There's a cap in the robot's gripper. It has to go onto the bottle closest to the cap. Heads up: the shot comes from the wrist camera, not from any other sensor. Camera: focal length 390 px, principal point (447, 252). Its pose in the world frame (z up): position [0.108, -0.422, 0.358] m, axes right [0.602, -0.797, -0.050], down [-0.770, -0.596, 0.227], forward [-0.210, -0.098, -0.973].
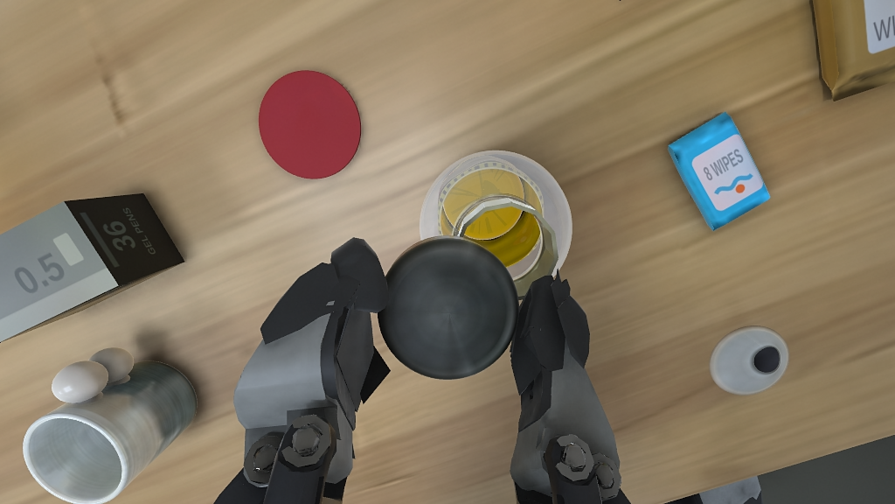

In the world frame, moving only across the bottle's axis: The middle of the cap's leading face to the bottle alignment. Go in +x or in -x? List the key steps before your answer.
Move right ≈ 21.2 mm, along [0.68, -0.74, 0.00]
Move away from the camera ≈ -10.6 mm, along [-0.74, -0.68, 0.00]
x: 21.2 × 0.68 + -10.6 × -0.74 = 22.3 mm
=> +x
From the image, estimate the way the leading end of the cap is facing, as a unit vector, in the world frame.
[-0.17, -0.01, -0.99]
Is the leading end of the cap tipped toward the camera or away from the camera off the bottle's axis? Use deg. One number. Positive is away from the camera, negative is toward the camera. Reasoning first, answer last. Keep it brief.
If it were straight, the cap would be seen about 20° from end-on
It's seen about 12° from end-on
Its rear end leans 20 - 12 = 8° toward the camera, so its leading end points away from the camera
=> 8
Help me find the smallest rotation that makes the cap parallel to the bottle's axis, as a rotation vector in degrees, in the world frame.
[0, -10, 0]
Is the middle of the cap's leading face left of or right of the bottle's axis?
Left
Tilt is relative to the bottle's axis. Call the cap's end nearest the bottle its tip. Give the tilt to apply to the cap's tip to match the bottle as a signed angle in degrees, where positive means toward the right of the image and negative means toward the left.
+6°
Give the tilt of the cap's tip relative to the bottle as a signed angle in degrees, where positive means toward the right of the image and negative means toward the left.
-6°
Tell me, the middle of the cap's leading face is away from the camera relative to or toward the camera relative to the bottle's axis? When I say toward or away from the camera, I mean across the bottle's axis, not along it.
Away
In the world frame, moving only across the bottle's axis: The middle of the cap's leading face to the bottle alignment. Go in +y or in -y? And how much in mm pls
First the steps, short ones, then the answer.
Move right ≈ 21.2 mm, along [0.68, -0.74, 0.00]
Move away from the camera ≈ -10.6 mm, along [-0.74, -0.68, 0.00]
y: 21.2 × -0.74 + -10.6 × -0.68 = -8.5 mm
=> -y, 8.5 mm
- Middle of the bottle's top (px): (506, 254)
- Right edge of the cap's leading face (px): (508, 292)
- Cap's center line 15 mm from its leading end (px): (448, 309)
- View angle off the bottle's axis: 15°
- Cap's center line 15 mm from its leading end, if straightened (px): (443, 316)
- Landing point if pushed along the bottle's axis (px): (447, 288)
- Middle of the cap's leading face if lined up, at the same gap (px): (509, 261)
